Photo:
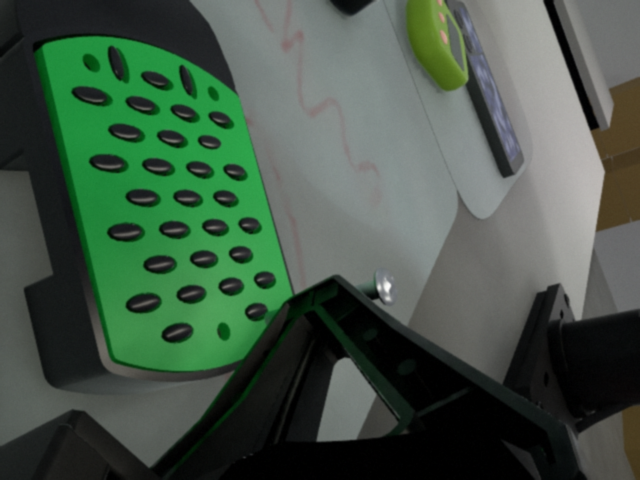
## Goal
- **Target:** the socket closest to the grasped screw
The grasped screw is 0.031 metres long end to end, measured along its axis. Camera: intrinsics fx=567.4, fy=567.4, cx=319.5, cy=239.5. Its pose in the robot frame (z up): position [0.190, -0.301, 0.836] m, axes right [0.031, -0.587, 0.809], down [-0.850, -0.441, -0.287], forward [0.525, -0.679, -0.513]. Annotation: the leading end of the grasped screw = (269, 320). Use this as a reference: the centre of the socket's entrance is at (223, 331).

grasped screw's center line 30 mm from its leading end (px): (387, 286)
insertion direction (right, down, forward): [-0.81, 0.29, 0.51]
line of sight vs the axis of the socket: 47°
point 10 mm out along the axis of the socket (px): (256, 322)
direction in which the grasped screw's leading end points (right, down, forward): [-0.82, 0.29, 0.49]
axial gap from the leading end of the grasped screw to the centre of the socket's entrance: 12.6 mm
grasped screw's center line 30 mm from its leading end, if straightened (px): (386, 287)
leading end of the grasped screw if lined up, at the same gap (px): (265, 319)
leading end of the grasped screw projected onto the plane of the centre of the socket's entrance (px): (228, 331)
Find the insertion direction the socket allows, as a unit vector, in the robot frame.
[0.00, 0.00, -1.00]
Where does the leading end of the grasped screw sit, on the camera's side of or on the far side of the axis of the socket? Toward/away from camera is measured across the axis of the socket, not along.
far side
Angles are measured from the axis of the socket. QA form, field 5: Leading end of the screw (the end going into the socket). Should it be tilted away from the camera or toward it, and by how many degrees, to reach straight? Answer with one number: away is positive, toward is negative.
2°
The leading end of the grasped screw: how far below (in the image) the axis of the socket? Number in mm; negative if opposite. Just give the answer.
+0.3
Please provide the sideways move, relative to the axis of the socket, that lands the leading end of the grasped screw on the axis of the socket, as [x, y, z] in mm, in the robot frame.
[-0.5, 1.5, 0.0]
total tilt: 2°
